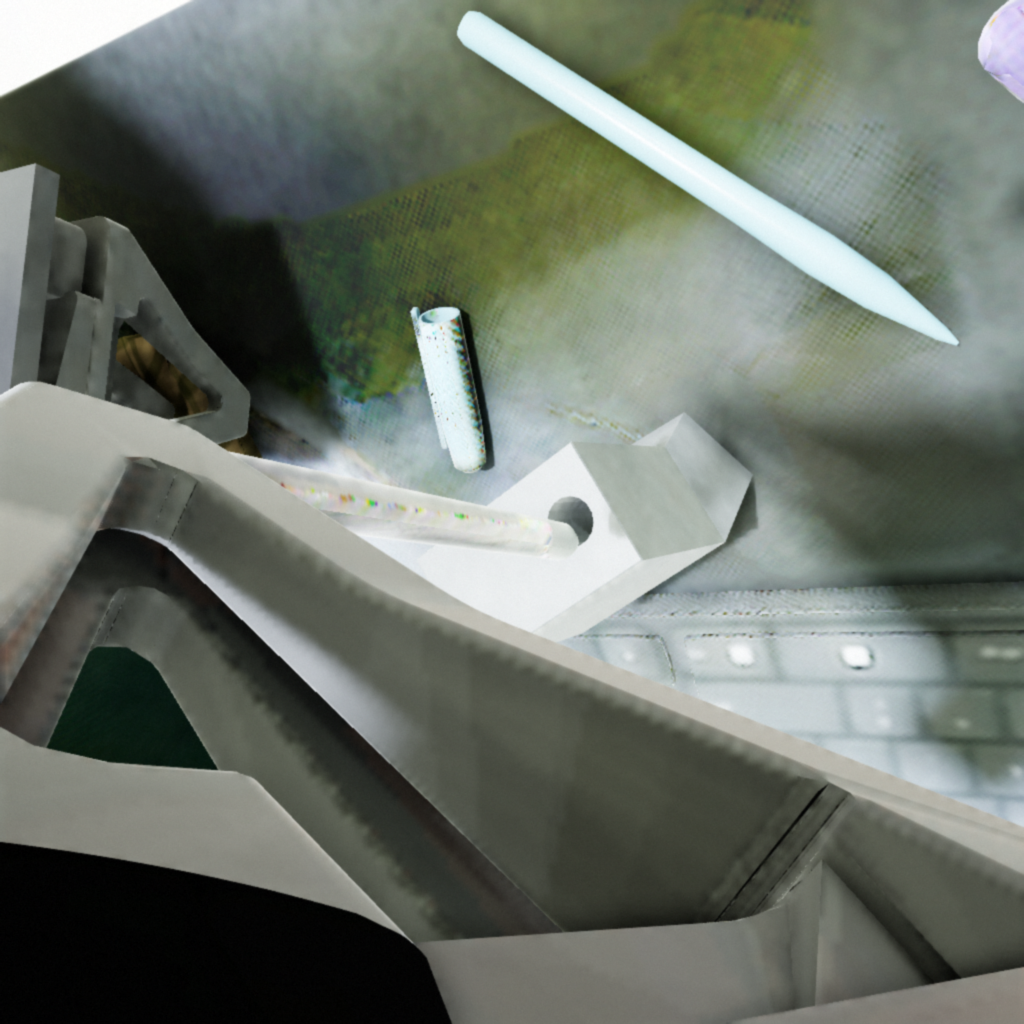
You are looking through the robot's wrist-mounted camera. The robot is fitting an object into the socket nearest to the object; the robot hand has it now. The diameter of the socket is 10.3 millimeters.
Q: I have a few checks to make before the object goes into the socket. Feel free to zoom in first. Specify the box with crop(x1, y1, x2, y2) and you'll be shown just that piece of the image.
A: crop(420, 310, 790, 680)
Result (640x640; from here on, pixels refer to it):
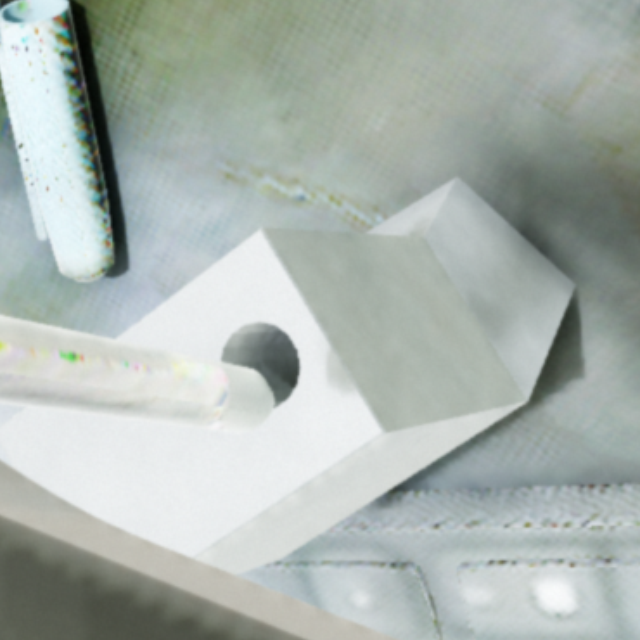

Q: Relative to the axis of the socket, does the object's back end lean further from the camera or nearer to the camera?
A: nearer

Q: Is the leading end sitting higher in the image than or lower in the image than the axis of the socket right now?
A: lower

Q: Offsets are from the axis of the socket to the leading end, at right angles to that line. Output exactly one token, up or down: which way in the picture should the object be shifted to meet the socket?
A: up

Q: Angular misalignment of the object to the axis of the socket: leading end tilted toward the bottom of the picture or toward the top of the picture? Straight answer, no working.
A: down

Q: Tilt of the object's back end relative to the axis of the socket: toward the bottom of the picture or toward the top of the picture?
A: up

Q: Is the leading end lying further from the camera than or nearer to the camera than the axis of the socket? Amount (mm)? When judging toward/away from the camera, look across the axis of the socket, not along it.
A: 12 mm nearer

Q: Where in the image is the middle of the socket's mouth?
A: (259, 366)

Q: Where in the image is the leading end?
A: (253, 402)

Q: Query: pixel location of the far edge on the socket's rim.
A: (220, 371)

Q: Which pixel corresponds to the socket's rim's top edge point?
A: (254, 321)

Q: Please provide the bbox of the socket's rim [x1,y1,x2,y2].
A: [221, 322, 299, 409]

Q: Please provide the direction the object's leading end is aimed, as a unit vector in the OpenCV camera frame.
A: [0.46, 0.10, 0.88]

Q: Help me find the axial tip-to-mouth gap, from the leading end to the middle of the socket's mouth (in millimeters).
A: 27

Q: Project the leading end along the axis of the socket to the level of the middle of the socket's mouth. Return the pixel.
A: (358, 386)
